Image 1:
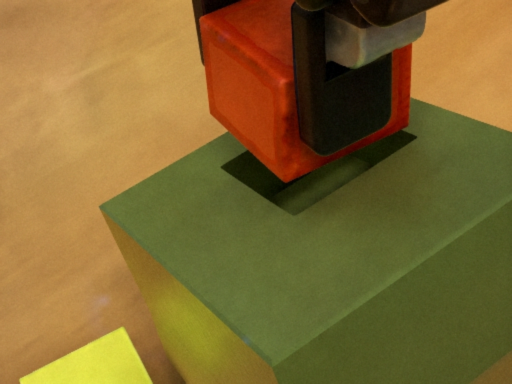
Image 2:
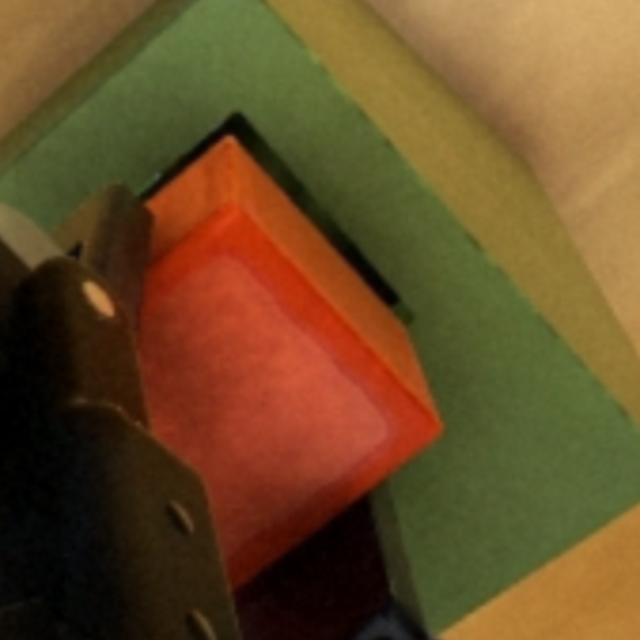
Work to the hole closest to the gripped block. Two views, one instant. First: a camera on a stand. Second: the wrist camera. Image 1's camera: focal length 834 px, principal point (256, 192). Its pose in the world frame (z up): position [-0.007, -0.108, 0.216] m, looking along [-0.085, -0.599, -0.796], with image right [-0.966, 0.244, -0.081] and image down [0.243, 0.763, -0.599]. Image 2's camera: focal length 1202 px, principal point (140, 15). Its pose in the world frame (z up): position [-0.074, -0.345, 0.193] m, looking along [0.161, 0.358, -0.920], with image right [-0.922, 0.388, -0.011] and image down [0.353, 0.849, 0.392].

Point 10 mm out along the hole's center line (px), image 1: (303, 120)
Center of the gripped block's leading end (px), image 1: (305, 121)
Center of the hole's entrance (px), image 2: (224, 293)
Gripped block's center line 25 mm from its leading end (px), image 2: (218, 400)
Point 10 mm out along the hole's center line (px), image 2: (209, 315)
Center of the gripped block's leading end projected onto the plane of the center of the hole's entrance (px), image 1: (315, 152)
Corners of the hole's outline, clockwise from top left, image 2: (46, 269), (237, 107), (419, 320), (213, 474)
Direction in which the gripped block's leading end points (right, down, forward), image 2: [0.04, -0.16, 0.99]
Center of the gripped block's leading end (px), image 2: (213, 314)
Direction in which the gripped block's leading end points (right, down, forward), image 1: [0.07, 0.77, 0.63]
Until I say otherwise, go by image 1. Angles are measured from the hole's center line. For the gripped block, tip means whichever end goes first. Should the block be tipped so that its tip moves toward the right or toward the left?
Its tip should move toward the right.
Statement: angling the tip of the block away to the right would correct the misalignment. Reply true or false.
true
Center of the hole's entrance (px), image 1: (313, 153)
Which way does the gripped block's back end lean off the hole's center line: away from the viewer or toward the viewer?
Toward
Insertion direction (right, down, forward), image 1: [0.30, 0.81, 0.51]
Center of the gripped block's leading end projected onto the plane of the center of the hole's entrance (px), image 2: (228, 293)
